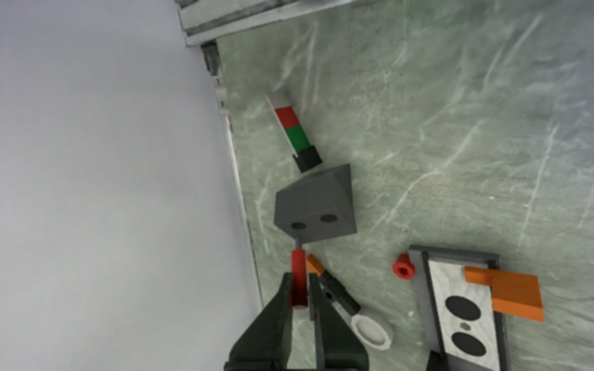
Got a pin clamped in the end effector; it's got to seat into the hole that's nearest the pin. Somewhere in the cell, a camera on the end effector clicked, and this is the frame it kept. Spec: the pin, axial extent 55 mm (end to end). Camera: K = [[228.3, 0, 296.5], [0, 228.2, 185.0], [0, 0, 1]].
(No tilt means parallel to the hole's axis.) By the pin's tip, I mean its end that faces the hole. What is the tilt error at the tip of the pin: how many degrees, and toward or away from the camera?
4° away from the camera
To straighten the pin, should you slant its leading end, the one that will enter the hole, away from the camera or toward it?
toward
